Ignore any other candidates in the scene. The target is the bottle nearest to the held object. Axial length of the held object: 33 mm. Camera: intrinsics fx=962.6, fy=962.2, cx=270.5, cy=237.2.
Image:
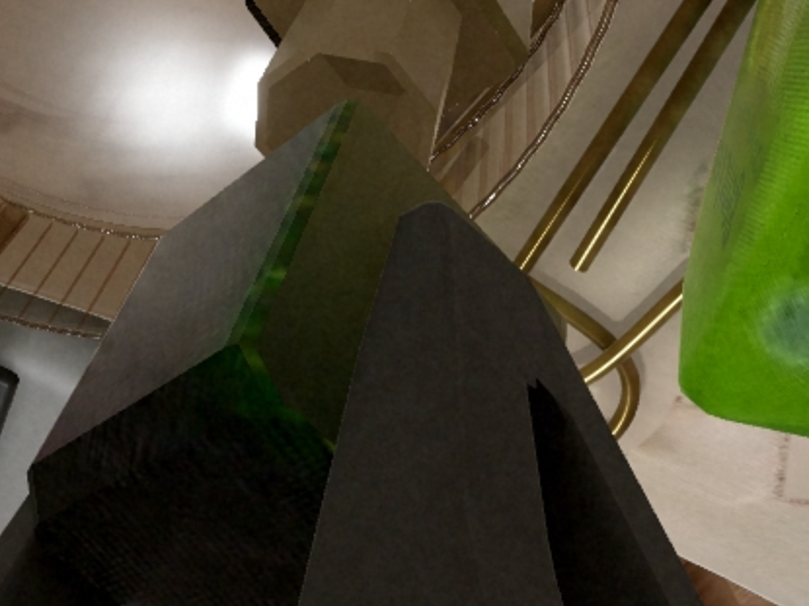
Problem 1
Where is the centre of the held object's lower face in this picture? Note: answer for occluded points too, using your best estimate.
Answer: (355, 285)

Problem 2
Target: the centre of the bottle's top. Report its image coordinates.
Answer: (343, 129)

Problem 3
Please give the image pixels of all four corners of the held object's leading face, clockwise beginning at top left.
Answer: (150, 243), (353, 91), (575, 330), (356, 435)

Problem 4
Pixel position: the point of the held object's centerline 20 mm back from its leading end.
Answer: (311, 439)

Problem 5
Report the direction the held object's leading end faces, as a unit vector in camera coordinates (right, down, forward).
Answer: [0.24, -0.58, 0.78]

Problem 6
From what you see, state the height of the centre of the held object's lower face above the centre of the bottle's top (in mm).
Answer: 29.4

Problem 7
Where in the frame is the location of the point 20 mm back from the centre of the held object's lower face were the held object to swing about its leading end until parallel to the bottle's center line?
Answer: (309, 436)

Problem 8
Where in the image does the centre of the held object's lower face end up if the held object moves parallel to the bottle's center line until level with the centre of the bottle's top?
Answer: (400, 137)

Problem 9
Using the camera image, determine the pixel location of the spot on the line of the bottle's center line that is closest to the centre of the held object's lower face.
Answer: (285, 273)

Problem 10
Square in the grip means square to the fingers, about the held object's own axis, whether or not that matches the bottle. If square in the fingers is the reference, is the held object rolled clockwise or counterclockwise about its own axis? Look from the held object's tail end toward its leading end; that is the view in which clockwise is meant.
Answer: counterclockwise

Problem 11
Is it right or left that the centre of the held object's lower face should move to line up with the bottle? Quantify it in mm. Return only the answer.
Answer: 6.8 mm left

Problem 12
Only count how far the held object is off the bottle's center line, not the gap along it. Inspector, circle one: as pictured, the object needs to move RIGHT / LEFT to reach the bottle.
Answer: Left

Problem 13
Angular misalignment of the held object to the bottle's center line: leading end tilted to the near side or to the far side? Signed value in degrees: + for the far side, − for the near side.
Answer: -1

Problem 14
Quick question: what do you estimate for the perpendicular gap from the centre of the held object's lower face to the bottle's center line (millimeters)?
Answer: 7.0
